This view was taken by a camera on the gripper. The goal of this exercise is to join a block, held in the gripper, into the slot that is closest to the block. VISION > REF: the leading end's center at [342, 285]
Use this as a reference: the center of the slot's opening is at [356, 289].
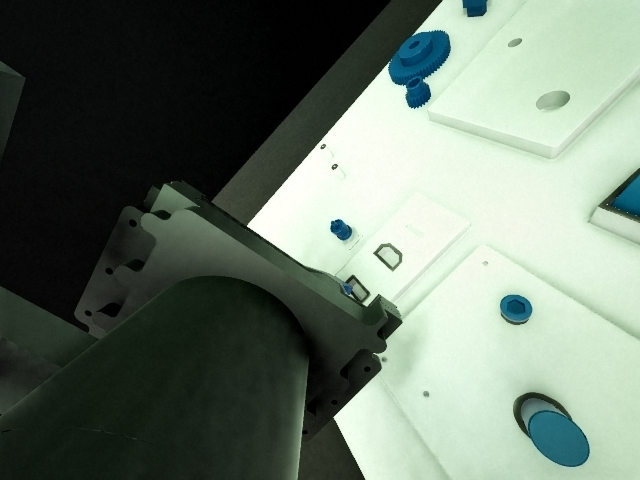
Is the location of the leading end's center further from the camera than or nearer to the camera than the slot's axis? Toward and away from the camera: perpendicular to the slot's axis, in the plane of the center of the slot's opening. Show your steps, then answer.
Leading end at [342, 285], slot at [356, 289]
Gap along the axis ≈ 6.4 mm
Pushed straight in, it lands at [346, 287]
Its miss has a component of 10.2 px further from the camera
Scale that way ≈ 1.09 px/mm
Offset = 10.2 / 1.09 = 9.4 mm
Answer: Further
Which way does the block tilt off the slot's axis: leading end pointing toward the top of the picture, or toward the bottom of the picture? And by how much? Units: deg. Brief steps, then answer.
Leading end at [342, 285]
10 mm back along its center line: [336, 285]
If it were straight, that would be at [336, 282]
The difference has a component of 2.7 px toward the bottom of the picture
At about 1.3 px/mm, that's 2.7 / 1.3 = 2.1 mm
Its back end leans asin(2.1 / 10) = 12° that way, so its leading end points toward the top of the picture
Answer: 12° up
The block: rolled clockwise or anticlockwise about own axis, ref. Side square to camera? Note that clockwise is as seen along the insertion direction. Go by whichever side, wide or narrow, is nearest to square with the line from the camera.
Clockwise
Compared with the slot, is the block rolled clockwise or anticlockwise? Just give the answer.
Anticlockwise
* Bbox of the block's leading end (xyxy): [332, 276, 353, 295]
